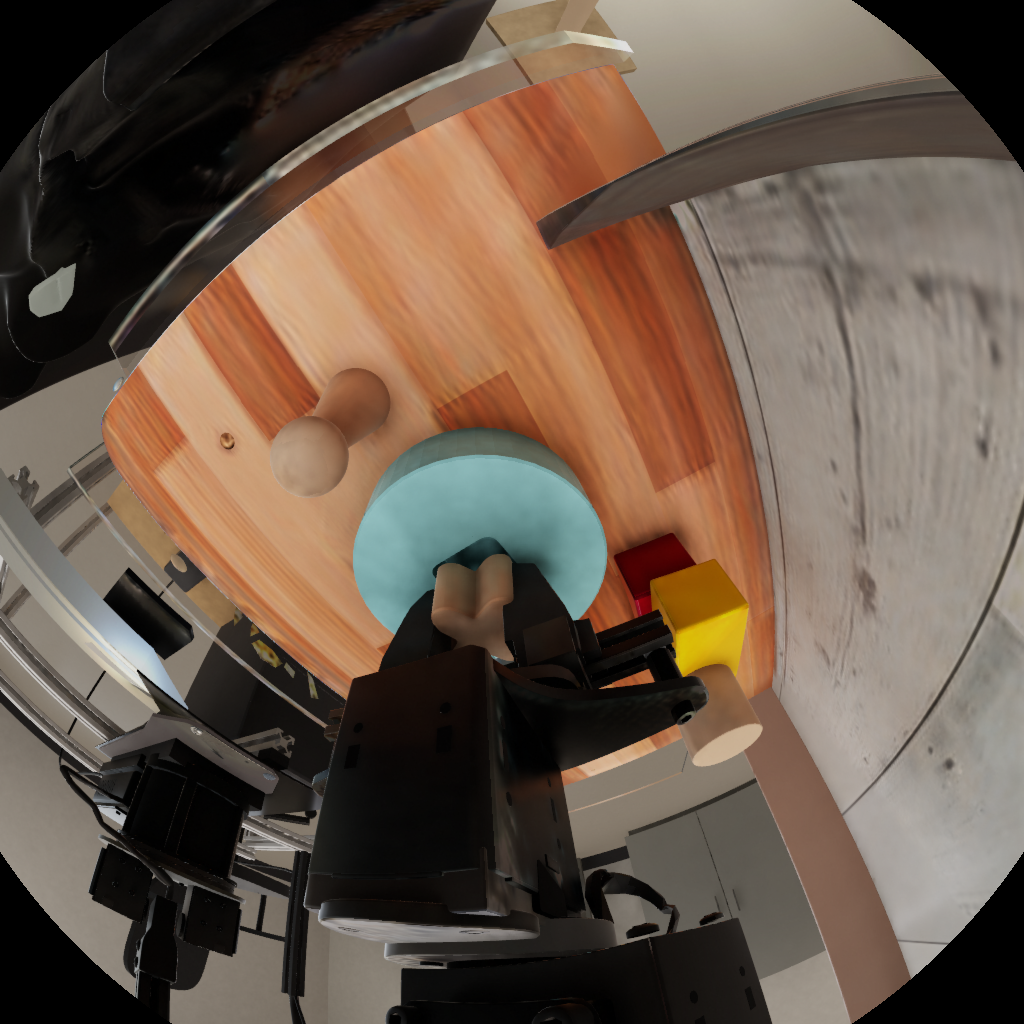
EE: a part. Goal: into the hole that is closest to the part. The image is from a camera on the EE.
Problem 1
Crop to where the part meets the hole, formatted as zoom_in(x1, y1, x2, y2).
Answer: zoom_in(420, 510, 580, 670)
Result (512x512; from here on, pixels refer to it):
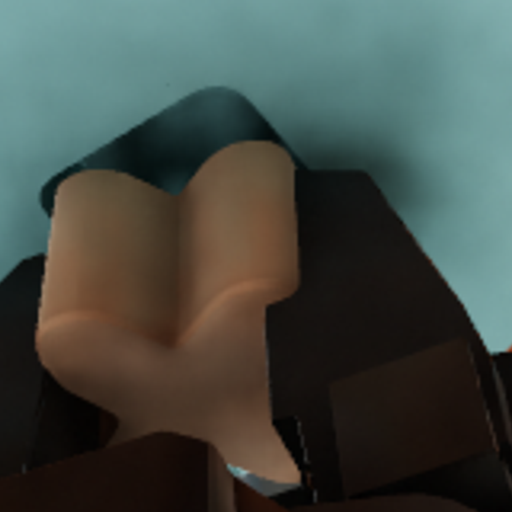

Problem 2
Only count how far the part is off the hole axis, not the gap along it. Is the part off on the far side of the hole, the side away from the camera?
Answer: Yes

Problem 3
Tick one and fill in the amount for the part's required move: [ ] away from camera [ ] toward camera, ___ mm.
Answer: Toward camera, 2.8 mm

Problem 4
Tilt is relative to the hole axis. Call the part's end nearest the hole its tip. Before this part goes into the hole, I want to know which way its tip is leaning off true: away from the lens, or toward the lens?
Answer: Away from the lens

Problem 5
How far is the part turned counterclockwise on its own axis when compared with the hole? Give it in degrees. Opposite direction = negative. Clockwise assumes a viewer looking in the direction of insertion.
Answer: -23

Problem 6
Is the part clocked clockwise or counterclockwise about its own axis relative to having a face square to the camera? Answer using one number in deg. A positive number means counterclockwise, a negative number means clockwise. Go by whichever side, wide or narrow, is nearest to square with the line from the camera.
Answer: 13

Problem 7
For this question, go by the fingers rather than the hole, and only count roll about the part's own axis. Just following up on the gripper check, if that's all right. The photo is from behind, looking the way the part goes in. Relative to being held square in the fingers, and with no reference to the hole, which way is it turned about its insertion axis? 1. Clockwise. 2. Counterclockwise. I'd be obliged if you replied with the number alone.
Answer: 1

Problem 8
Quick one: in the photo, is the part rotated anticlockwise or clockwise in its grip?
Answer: It's rotated clockwise in its grip.

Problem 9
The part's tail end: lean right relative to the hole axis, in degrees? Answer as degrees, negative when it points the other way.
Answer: -2

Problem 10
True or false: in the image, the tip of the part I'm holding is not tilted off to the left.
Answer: True

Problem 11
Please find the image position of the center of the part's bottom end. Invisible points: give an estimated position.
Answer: [194, 253]

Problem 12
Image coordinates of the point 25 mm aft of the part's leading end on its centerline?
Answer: [197, 407]

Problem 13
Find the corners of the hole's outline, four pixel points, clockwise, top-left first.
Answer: [25, 193], [223, 70], [361, 230], [173, 336]

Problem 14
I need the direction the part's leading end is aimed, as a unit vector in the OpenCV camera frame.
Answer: [-0.07, -0.43, 0.90]

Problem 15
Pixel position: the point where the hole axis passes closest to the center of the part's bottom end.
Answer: [197, 234]

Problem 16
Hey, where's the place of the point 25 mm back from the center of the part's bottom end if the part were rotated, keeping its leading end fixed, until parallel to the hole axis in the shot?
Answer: [205, 422]

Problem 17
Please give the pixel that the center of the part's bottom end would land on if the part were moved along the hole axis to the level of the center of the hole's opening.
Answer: [193, 233]
